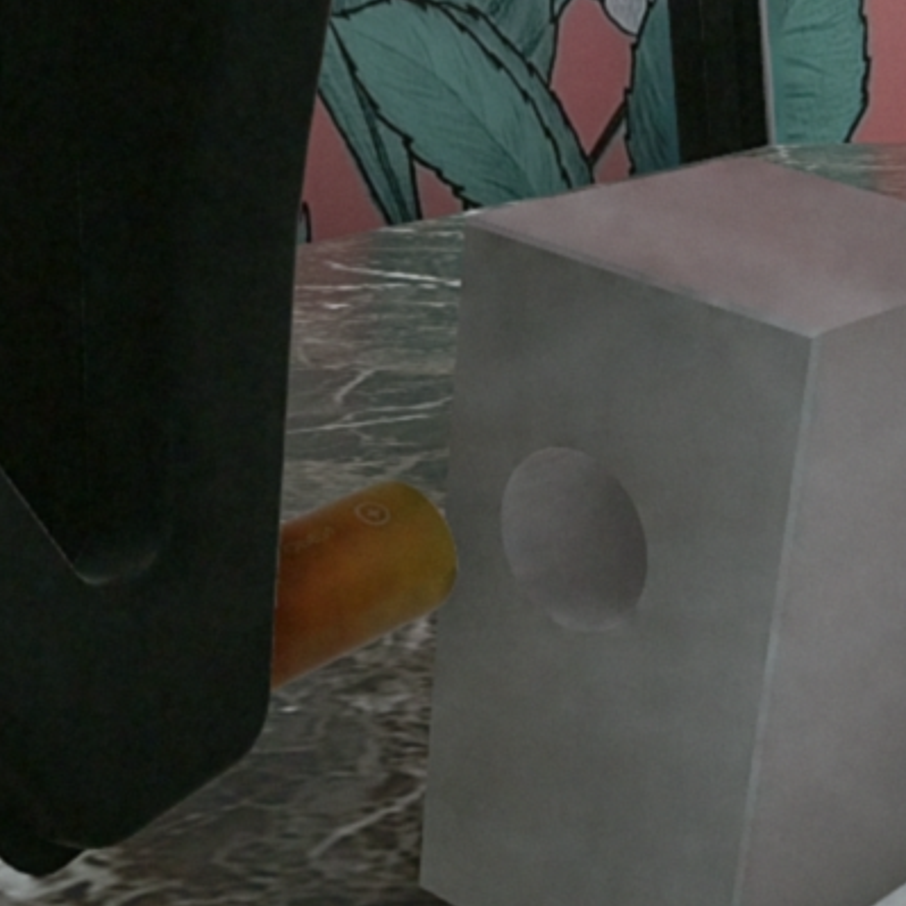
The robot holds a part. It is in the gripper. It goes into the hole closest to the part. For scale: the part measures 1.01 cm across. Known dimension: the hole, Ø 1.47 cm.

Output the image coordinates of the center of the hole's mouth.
[572, 540]
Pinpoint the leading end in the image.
[420, 539]
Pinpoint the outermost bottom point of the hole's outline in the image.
[606, 629]
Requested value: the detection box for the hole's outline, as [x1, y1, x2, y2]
[500, 447, 647, 631]
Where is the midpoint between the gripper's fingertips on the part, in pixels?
[40, 770]
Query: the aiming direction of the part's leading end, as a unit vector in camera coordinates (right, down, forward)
[0.61, -0.32, 0.72]
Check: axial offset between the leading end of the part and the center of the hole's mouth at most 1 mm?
no
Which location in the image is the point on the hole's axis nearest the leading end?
[449, 590]
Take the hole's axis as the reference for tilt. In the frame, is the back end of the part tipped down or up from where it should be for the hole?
down
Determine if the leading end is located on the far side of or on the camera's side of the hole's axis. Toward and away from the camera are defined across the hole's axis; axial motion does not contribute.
far side
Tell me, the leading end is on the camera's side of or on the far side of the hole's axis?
far side
